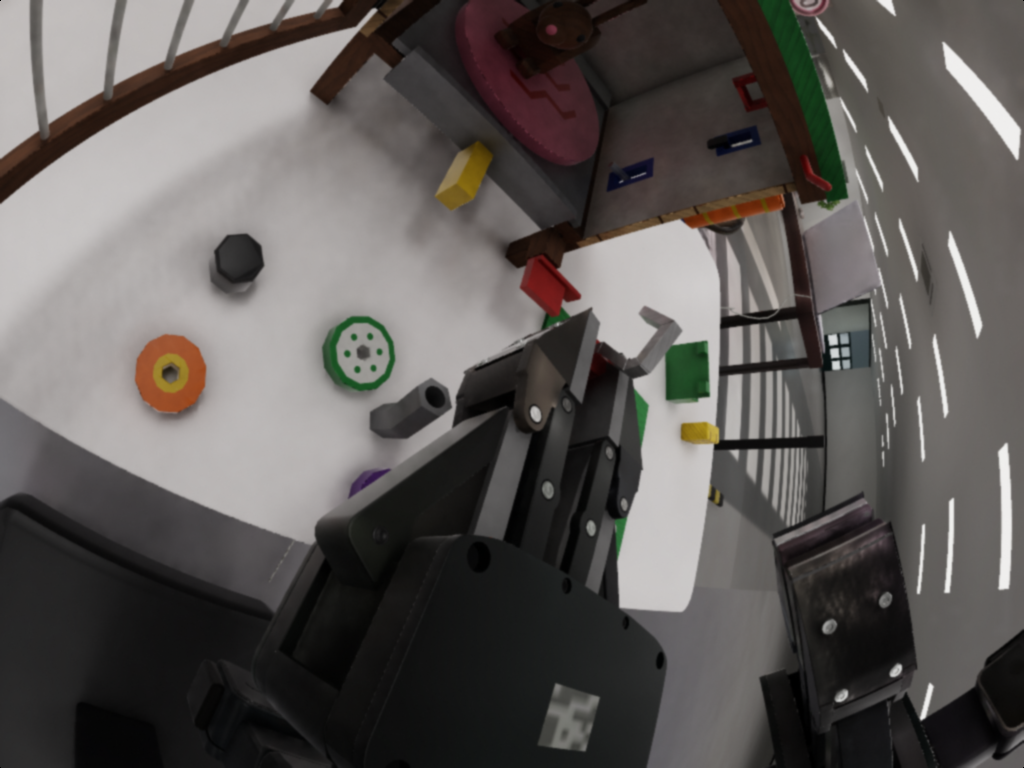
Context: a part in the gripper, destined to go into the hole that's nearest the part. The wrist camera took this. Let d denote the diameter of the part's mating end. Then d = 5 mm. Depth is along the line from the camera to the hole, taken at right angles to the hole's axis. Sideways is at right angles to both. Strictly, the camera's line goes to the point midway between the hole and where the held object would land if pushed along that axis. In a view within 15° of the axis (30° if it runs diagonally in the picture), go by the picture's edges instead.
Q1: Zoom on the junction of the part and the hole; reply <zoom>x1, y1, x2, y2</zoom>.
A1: <zoom>410, 350, 510, 450</zoom>
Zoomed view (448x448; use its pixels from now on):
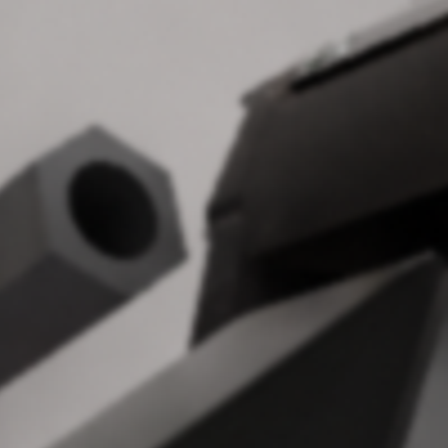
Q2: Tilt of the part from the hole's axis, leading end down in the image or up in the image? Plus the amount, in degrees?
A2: Hard to tell from this view: probably between 20° up and 11° down. I'd look again from closer, or from another side.
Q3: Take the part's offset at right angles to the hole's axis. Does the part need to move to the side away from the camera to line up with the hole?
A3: No
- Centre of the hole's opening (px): (113, 210)
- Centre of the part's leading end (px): (210, 235)
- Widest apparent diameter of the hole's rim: 108 px
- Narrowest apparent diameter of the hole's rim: 79 px
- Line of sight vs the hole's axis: 42°
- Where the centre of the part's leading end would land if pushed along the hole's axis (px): (198, 243)
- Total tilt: 11°
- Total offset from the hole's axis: 10 mm
